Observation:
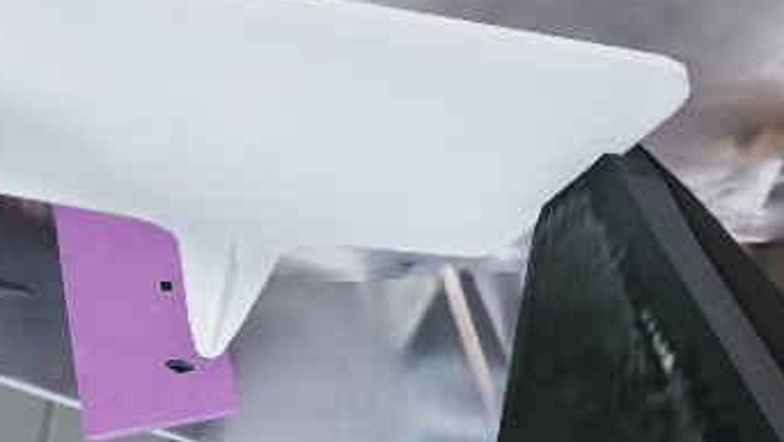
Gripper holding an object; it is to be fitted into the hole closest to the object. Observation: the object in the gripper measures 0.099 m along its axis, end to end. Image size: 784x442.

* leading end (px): [208, 355]
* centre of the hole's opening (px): [180, 365]
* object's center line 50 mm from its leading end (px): [225, 268]
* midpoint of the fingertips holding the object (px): [241, 198]
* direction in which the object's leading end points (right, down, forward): [-0.13, 0.33, 0.94]
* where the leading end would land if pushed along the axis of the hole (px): [204, 370]
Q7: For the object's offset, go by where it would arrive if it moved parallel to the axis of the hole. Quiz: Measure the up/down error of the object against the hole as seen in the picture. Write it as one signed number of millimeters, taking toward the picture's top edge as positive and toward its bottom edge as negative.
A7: -1.2 mm
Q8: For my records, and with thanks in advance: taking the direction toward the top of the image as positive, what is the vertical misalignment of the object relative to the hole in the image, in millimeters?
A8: -1.2 mm
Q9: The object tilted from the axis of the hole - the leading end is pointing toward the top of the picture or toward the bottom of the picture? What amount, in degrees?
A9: down, 4°
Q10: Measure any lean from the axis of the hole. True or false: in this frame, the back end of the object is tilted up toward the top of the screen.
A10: True
